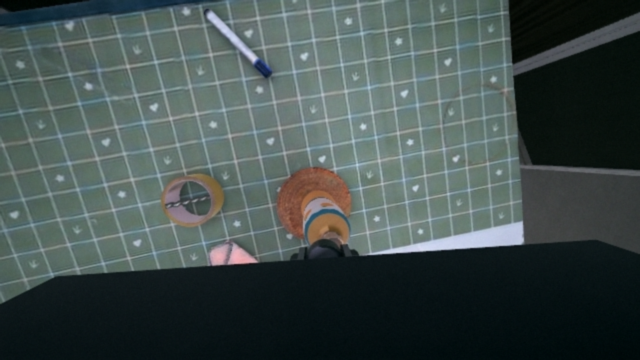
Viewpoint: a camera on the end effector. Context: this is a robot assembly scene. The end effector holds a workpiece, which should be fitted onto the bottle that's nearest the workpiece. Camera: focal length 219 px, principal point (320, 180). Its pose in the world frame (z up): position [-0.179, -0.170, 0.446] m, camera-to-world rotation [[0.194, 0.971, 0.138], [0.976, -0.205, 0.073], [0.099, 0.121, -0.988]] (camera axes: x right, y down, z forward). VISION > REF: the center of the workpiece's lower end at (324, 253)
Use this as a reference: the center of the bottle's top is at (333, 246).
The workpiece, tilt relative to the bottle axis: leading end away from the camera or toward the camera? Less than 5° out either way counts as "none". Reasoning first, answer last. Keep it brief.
Leading end at (324, 253)
10 mm back along its center line: (324, 259)
If it were straight, that would be at (325, 258)
The difference has a component of 0.0 px toward the camera
At about 1.09 px/mm, that's 0.0 / 1.09 = 0.0 mm
Its rear end leans asin(0.0 / 10) = 0° that way
Answer: none
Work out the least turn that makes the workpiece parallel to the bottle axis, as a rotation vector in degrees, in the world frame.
[-4, 0, 0]
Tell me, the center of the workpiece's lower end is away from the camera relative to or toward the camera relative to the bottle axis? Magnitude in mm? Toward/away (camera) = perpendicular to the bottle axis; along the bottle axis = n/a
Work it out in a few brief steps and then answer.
Leading end at (324, 253), bottle at (333, 246)
Gap along the axis ≈ 44.7 mm
Pushed straight on, it lands at (319, 235)
Its miss has a component of 15.2 px toward the camera
Scale that way ≈ 0.85 px/mm
Offset = 15.2 / 0.85 = 17.9 mm
Answer: Toward, 17.9 mm
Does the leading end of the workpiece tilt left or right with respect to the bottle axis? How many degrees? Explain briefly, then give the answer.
Leading end at (324, 253)
10 mm back along its center line: (324, 259)
If it were straight, that would be at (325, 258)
The difference has a component of 0.9 px left
At about 1.17 px/mm, that's 0.9 / 1.17 = 0.8 mm
Its rear end leans asin(0.8 / 10) = 5° that way, so its leading end points right
Answer: Right, 5°
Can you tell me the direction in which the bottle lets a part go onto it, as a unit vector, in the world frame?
[0.00, 0.00, -1.00]
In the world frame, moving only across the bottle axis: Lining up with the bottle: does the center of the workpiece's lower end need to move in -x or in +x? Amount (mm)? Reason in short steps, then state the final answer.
Move right ≈ 11.0 mm, along [-0.11, 0.99, 0.00]
Move away from the camera ≈ 17.9 mm, along [0.99, 0.11, 0.00]
x: 11.0 × -0.11 + 17.9 × 0.99 = 16.5 mm
Answer: +x, 16.5 mm
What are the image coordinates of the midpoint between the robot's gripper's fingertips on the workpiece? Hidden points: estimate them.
(324, 259)
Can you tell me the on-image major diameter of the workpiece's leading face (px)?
33 px
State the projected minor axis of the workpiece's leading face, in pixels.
30 px
